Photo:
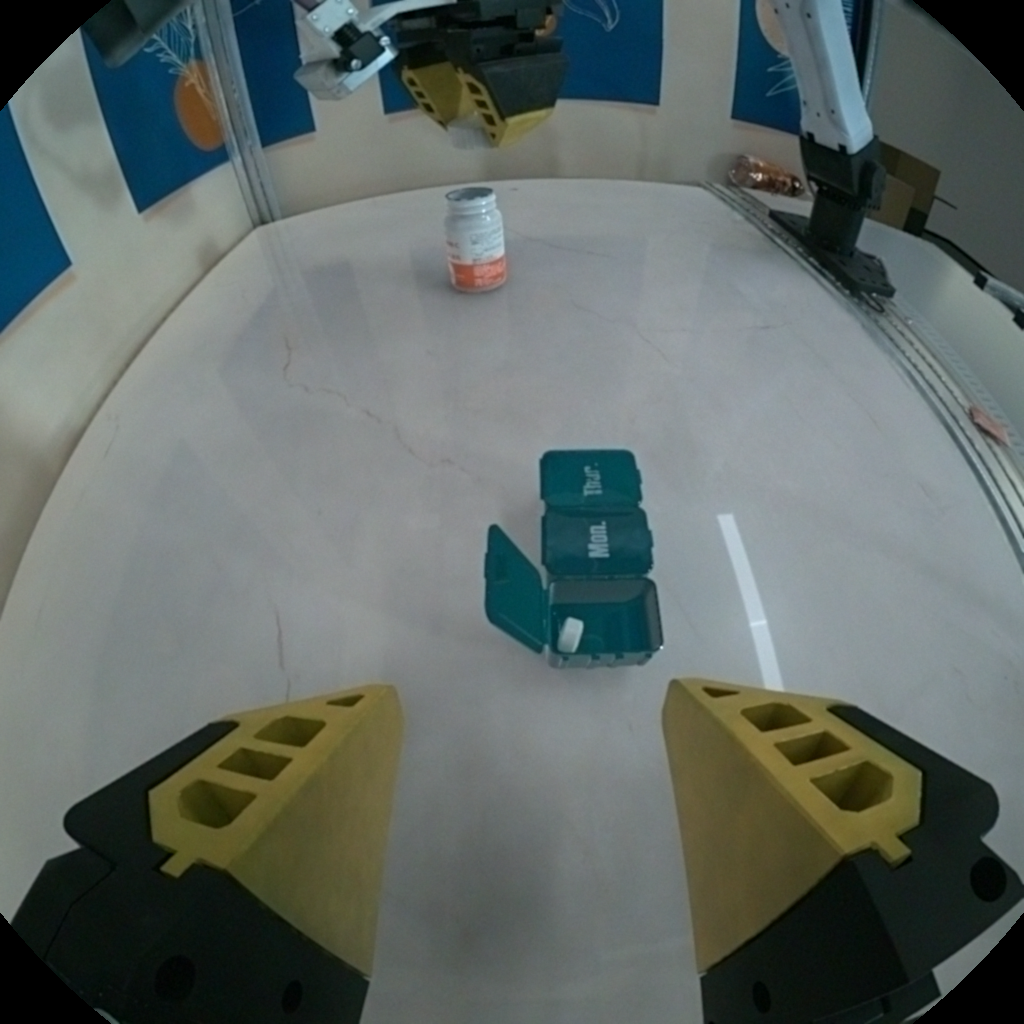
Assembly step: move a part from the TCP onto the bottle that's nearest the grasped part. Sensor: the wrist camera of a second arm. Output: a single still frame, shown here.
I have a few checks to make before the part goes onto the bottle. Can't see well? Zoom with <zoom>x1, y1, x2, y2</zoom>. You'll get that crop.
<zoom>420, 100, 580, 260</zoom>
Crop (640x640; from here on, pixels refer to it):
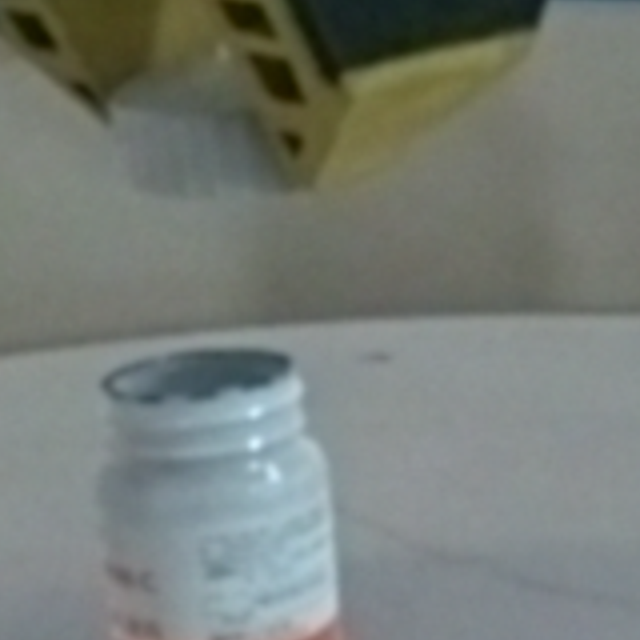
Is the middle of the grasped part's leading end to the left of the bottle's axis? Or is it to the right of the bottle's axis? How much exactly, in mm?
12.0 mm right
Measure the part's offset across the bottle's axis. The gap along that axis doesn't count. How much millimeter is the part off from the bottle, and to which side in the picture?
12.0 mm to the right
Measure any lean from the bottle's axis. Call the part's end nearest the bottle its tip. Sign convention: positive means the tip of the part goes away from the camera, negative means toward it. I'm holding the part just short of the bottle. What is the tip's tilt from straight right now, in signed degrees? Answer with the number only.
9
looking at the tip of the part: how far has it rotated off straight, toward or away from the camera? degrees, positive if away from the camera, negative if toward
+9°
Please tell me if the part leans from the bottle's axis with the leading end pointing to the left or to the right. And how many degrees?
0 degrees
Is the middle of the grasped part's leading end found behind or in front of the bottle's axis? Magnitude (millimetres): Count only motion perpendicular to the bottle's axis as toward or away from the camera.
Unclear from this view: probably between 30.0 mm in front and 17.0 mm in front. A closer look or another angle would help.
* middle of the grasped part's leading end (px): (249, 163)
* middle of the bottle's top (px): (197, 371)
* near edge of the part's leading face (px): (254, 198)
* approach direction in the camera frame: [0.05, 0.56, 0.82]
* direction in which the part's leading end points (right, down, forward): [0.03, 0.43, 0.90]
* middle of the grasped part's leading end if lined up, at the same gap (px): (174, 155)
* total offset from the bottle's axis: 24.2 mm
